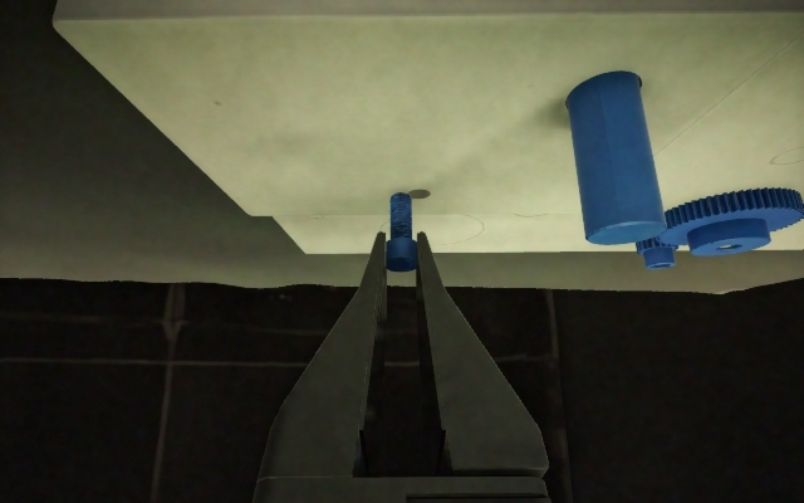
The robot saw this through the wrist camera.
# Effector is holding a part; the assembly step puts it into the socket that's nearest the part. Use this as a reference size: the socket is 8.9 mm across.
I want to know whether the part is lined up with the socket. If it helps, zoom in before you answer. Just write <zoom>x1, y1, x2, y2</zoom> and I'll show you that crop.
<zoom>340, 170, 470, 300</zoom>
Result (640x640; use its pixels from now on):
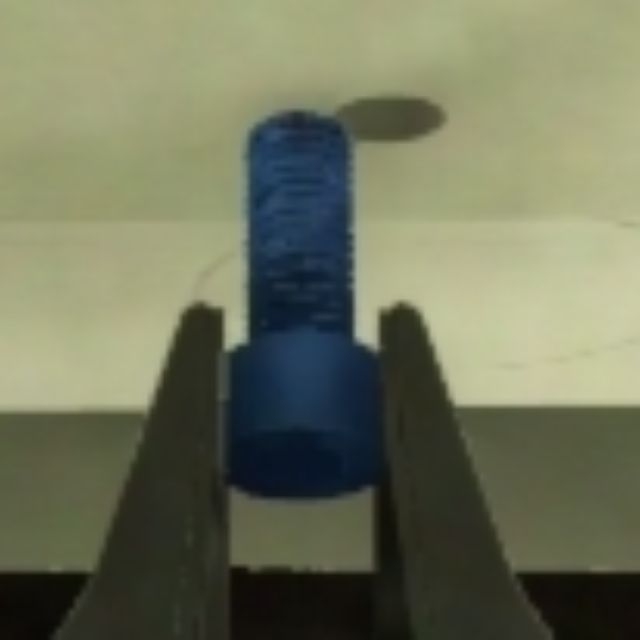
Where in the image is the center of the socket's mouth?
[388, 121]
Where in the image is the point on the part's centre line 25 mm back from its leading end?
[304, 424]
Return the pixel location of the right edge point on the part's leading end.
[352, 140]
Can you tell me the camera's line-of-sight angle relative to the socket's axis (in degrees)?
66°
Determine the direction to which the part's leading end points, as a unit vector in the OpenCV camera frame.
[-0.02, -0.89, 0.46]
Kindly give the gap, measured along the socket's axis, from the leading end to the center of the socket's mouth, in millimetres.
2 mm
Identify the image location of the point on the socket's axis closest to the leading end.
[388, 146]
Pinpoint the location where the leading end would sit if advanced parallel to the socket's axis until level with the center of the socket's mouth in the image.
[298, 116]
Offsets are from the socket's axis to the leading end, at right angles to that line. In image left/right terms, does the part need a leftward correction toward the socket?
No
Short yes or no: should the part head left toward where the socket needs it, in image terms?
No
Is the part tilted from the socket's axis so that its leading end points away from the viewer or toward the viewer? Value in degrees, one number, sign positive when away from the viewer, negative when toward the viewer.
12
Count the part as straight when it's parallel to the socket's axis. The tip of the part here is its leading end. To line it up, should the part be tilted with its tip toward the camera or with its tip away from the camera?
Tilt it 12° with its tip toward the camera.
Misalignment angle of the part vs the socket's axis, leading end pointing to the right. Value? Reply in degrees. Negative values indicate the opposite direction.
-1
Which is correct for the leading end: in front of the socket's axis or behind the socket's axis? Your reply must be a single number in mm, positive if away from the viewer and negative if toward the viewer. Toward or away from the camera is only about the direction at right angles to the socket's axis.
-1
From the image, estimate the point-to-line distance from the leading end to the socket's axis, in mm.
7 mm
